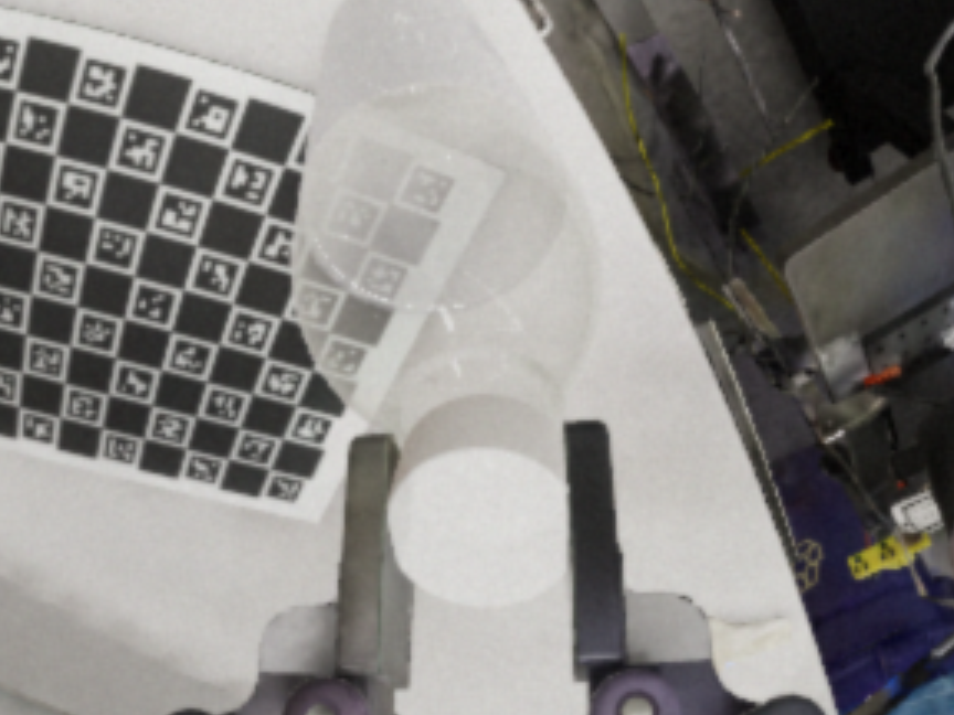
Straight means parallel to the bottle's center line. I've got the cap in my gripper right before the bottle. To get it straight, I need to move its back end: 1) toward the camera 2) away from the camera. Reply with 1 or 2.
2
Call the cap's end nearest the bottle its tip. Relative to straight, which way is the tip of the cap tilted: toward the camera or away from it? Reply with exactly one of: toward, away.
away
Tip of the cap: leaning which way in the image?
Right
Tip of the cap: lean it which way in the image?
Left
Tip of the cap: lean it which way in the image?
Left
